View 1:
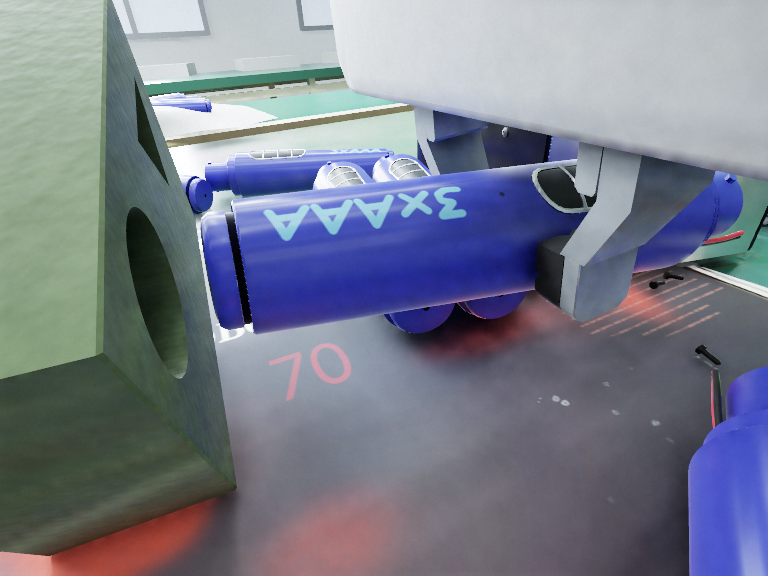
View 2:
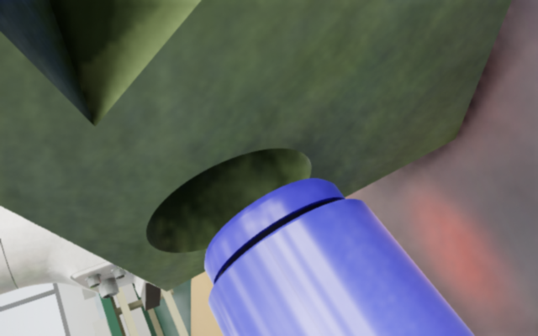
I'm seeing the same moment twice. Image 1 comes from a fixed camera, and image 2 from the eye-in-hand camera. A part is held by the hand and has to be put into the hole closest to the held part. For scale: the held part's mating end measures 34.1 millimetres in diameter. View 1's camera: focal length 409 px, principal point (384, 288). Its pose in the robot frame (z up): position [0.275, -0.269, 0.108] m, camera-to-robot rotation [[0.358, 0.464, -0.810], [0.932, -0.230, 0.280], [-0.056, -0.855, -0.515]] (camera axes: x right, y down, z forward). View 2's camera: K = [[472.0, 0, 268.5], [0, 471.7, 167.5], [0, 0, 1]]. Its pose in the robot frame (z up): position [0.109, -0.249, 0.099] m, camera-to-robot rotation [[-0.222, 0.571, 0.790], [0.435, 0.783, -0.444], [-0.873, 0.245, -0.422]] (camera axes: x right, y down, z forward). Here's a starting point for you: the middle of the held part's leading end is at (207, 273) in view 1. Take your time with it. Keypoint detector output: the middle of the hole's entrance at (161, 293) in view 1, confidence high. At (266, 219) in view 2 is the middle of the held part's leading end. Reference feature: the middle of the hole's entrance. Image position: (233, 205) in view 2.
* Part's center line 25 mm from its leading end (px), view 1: (313, 258)
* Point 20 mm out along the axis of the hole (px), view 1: (259, 272)
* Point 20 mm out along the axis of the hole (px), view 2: (276, 294)
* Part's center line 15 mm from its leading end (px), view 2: (311, 290)
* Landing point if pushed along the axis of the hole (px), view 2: (246, 182)
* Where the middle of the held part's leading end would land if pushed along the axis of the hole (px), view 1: (166, 282)
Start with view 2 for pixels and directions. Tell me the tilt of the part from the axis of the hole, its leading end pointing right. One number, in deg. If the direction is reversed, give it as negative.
-5
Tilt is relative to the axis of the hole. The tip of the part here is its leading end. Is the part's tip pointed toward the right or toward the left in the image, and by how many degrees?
Toward the left, 5°
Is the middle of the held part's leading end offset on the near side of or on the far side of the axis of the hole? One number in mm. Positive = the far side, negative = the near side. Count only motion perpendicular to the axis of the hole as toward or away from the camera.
-7
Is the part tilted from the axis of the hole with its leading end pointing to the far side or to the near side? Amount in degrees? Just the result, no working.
Near side, 1 degree
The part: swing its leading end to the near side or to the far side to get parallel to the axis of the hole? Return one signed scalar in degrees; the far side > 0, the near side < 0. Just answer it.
1
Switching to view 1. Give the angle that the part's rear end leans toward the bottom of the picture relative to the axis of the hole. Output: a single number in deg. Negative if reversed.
4
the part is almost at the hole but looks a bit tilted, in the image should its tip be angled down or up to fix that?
its tip should be angled down.
